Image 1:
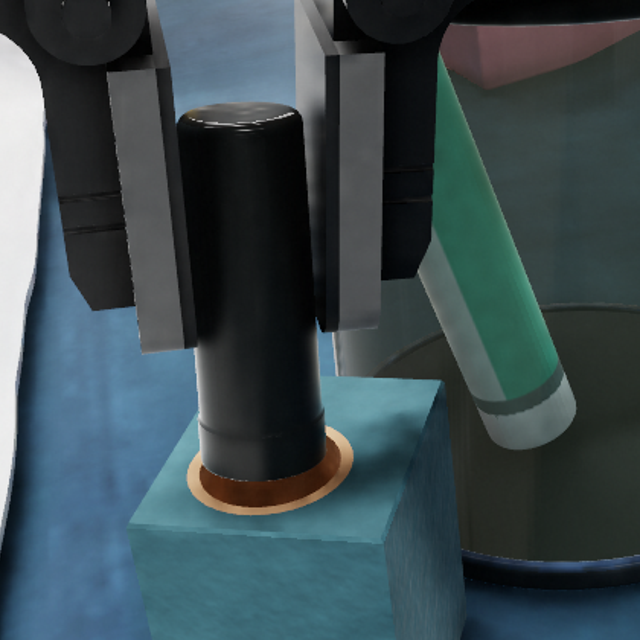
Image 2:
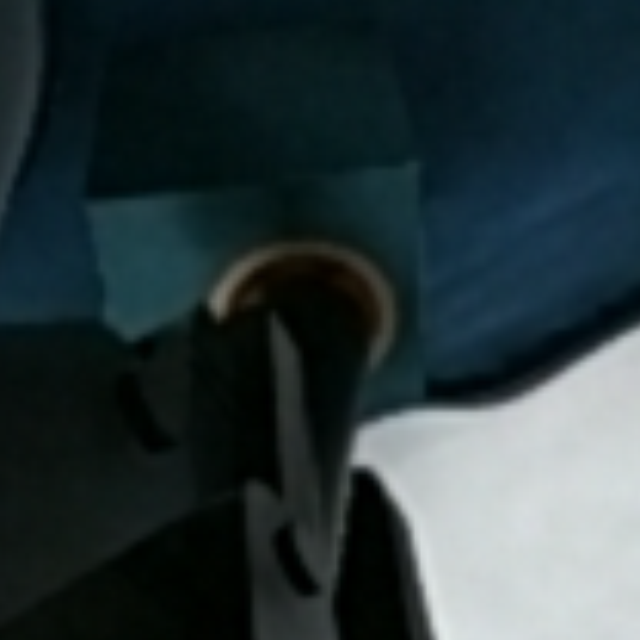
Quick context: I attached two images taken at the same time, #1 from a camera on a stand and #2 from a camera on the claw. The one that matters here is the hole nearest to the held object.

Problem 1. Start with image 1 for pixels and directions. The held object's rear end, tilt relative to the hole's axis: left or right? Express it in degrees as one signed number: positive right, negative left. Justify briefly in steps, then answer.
Leading end at (264, 455)
30 mm back along its center line: (247, 230)
If it were straight, that would be at (228, 246)
The difference has a component of 21.8 px right
At about 8.44 px/mm, that's 21.8 / 8.44 = 2.6 mm
Its rear end leans asin(2.6 / 30) = 5° that way, so its leading end points left
So: 5
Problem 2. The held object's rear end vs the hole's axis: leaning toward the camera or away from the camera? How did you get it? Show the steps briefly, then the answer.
Leading end at (264, 455)
30 mm back along its center line: (247, 230)
If it were straight, that would be at (228, 246)
The difference has a component of 16.3 px away from the camera
At about 3.58 px/mm, that's 16.3 / 3.58 = 4.6 mm
Its rear end leans asin(4.6 / 30) = 9° that way, so its leading end points toward the camera
So: Away
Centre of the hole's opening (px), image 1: (270, 465)
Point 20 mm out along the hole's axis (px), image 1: (247, 330)
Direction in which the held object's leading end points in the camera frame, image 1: [0.02, 0.93, 0.36]
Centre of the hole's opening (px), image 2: (301, 322)
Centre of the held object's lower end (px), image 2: (303, 333)
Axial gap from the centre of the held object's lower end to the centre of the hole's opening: 1.5 mm
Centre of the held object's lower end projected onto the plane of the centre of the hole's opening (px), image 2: (303, 326)
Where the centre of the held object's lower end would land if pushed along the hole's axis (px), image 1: (266, 465)
